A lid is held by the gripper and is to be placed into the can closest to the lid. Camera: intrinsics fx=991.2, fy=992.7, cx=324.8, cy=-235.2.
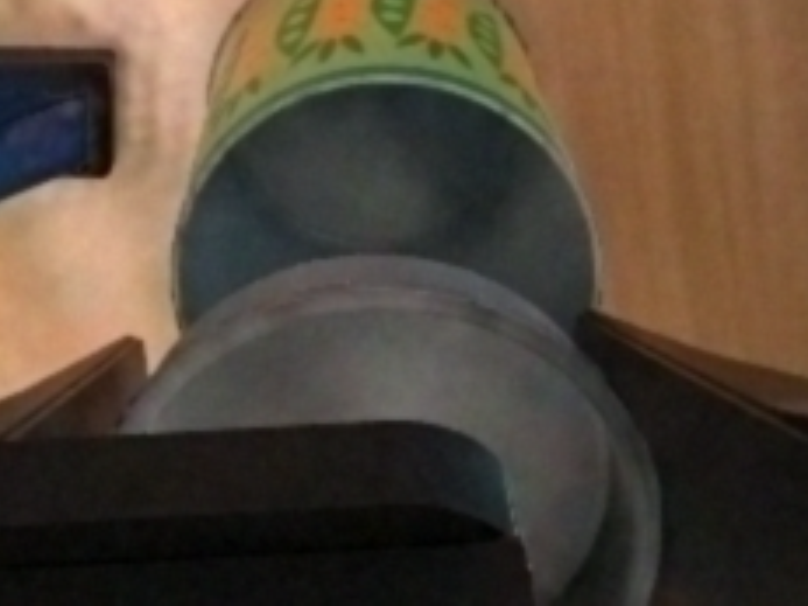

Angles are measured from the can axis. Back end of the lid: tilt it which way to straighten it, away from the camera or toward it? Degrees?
Toward the camera, 3°
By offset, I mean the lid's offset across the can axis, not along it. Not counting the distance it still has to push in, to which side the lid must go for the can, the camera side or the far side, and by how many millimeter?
To the camera side, 7 mm.
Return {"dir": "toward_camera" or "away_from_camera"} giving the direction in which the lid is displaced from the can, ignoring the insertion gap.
{"dir": "away_from_camera"}
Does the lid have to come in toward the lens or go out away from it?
in
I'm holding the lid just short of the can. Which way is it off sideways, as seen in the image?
Left.
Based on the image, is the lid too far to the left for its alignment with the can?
Yes
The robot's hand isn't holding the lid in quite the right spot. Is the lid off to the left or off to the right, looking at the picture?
It's off to the left.
